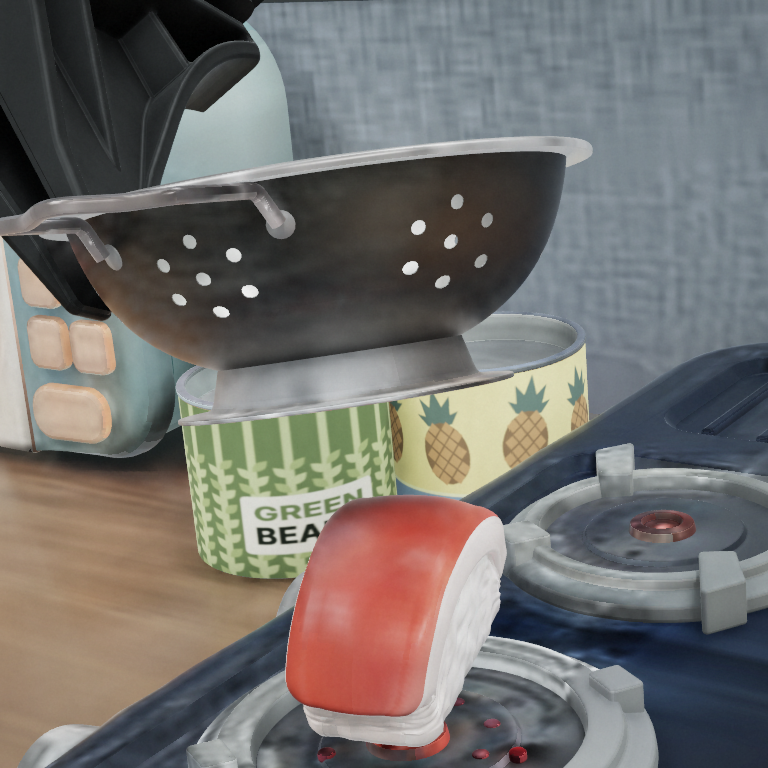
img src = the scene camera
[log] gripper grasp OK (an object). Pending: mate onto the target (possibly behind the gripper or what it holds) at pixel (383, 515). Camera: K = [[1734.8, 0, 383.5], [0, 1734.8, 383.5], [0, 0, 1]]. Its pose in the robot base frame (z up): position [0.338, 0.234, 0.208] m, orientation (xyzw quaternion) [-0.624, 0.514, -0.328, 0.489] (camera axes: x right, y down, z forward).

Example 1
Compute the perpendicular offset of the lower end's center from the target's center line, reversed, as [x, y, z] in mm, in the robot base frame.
[-4.1, -5.9, 0.0]
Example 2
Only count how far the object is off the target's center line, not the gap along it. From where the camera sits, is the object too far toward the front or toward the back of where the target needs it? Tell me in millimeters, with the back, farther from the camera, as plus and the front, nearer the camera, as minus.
+5.7 mm
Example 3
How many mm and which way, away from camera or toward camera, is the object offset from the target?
5.7 mm away from the camera.
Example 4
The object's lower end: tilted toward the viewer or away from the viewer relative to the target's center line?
toward
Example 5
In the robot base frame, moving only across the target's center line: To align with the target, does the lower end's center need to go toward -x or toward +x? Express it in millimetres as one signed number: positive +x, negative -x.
-4.1
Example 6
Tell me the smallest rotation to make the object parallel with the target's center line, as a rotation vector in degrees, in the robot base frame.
[7, -15, 0]
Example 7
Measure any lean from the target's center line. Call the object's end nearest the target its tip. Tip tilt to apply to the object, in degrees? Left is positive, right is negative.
+3°
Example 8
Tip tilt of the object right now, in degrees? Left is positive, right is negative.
-3°
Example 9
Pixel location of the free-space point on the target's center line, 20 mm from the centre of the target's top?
(372, 409)
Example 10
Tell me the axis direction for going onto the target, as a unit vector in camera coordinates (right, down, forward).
[0.09, 0.95, 0.31]
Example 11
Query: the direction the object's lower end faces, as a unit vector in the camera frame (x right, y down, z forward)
[0.15, 0.99, 0.03]
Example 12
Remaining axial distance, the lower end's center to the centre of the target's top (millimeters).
20.1 mm
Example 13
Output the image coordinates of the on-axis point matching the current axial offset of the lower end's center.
(372, 409)
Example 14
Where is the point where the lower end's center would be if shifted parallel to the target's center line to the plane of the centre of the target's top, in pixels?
(357, 505)
